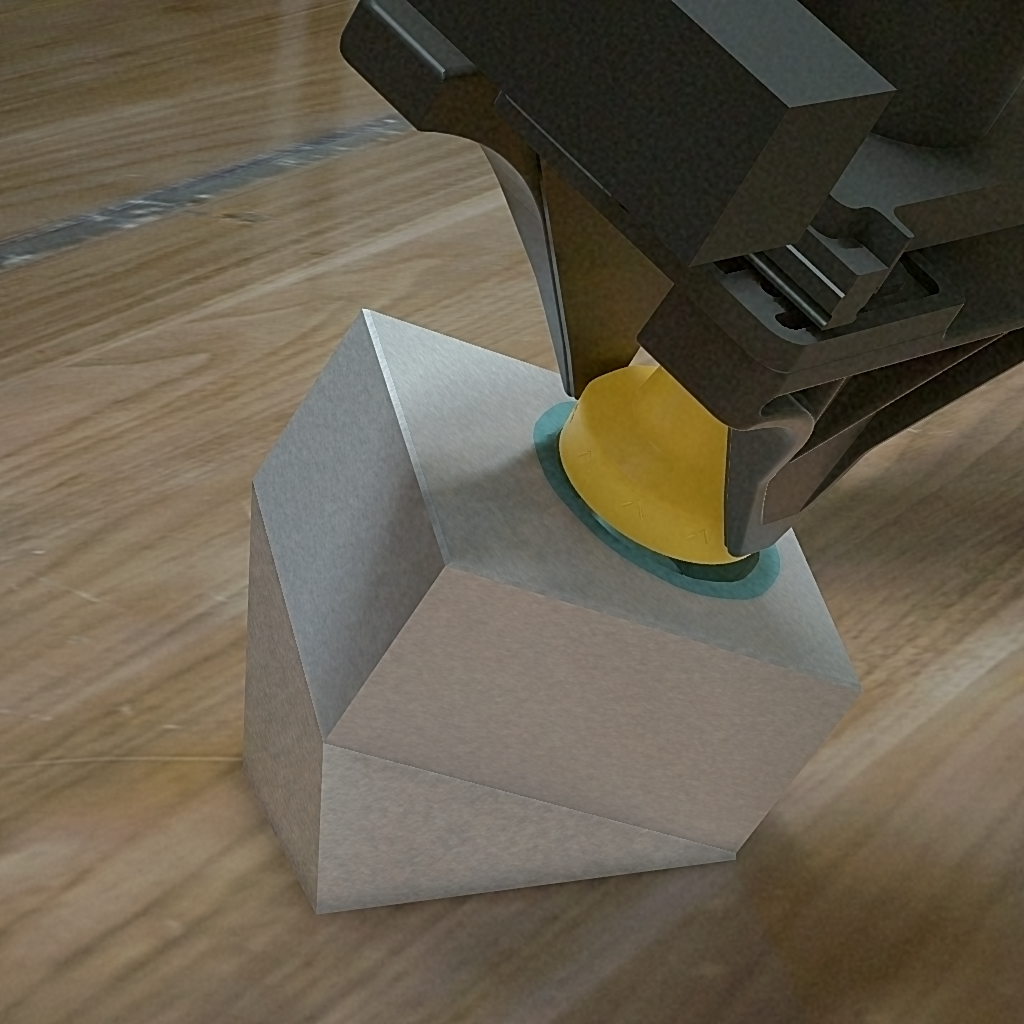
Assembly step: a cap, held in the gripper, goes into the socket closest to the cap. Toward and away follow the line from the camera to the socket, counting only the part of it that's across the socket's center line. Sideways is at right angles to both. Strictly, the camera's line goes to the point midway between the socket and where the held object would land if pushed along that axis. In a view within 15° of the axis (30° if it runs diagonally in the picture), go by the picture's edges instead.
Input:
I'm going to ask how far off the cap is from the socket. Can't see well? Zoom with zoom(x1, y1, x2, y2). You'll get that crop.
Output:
zoom(430, 350, 840, 760)
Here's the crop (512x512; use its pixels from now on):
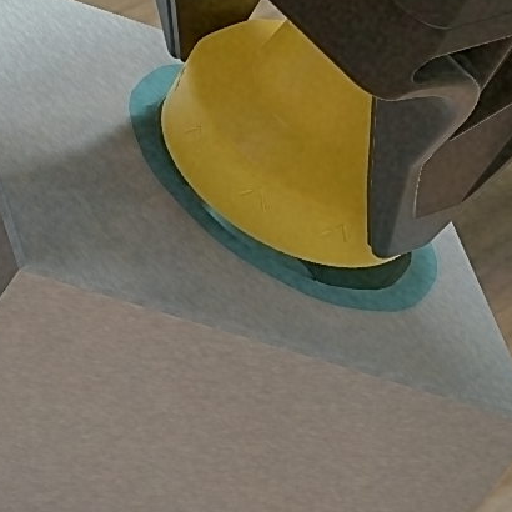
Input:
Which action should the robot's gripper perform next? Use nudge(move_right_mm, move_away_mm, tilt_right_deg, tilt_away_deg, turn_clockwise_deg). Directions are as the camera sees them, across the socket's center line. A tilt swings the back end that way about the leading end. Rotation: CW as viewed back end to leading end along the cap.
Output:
nudge(0.8, 0.1, 4, 7, 0)
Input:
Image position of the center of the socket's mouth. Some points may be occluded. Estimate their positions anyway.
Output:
[284, 185]
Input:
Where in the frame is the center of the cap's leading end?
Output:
[291, 166]
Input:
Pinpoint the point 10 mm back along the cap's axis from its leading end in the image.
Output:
[322, 114]
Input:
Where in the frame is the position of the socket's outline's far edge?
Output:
[322, 132]
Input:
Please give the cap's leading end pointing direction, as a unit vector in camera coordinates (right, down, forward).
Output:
[-0.40, 0.71, 0.58]
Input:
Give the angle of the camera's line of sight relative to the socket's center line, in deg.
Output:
63
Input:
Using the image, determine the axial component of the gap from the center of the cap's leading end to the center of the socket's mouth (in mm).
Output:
3.2
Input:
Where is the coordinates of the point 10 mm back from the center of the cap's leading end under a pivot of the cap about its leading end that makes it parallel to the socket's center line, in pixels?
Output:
[328, 114]
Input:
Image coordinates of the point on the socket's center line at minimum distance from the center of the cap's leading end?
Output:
[296, 169]
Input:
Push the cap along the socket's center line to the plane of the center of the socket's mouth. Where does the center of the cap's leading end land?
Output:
[279, 182]
